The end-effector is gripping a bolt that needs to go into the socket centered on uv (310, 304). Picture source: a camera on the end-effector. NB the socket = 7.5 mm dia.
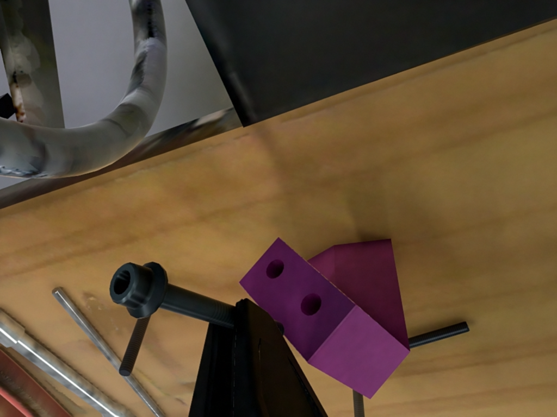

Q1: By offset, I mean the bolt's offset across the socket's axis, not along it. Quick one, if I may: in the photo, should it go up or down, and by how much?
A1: Up, 12 mm
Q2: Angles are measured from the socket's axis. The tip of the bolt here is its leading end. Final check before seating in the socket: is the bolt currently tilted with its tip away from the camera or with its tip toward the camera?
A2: It is tilted with its tip 4.0° away from the camera.
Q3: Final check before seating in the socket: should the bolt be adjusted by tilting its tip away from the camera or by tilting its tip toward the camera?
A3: It should be adjusted by tilting its tip 4.0° toward the camera.
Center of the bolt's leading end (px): (277, 331)
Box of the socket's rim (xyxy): [300, 293, 321, 315]
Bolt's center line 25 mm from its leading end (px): (221, 313)
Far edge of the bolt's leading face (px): (271, 326)
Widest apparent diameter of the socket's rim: 24 px
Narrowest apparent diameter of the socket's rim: 19 px
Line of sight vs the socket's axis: 37.5 degrees
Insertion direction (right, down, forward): [0.54, 0.51, 0.67]
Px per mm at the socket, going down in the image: 3.2
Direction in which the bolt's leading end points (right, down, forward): [0.57, 0.38, 0.73]
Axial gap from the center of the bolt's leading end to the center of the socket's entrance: 11 mm
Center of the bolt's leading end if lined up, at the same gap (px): (293, 291)
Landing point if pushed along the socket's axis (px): (296, 342)
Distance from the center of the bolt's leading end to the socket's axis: 13 mm
